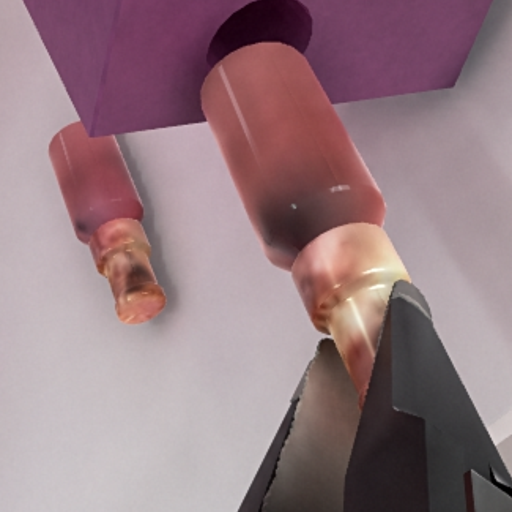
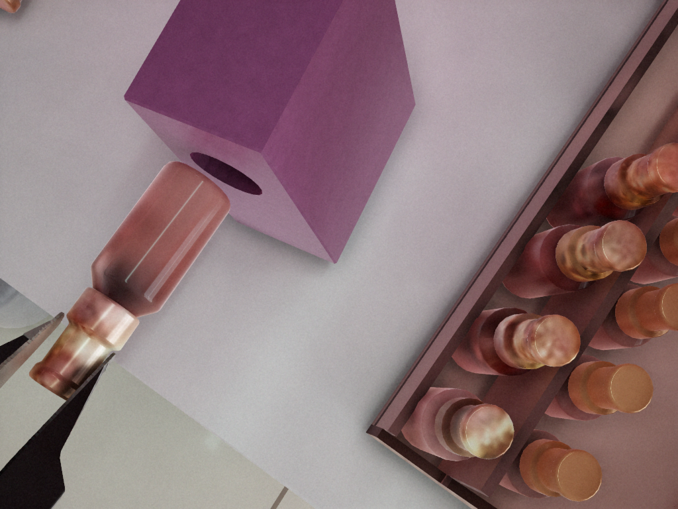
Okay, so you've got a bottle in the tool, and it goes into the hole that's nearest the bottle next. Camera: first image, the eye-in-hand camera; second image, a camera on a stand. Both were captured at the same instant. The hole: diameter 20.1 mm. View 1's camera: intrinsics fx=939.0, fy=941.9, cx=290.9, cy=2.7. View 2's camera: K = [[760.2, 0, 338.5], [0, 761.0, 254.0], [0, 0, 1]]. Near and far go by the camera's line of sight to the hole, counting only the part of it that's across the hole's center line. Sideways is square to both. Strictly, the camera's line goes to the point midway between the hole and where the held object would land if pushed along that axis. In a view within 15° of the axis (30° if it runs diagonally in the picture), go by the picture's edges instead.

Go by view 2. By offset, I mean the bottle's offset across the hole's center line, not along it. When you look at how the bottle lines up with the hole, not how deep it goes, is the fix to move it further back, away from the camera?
Yes
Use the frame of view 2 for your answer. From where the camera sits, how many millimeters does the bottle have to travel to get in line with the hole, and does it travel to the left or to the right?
4.3 mm, to the right
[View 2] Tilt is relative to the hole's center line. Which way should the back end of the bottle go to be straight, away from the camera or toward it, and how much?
Away from the camera, 2 degrees.
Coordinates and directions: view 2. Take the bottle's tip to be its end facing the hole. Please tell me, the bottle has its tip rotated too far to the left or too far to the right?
Too far to the right.
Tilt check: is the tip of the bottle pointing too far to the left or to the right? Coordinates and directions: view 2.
right
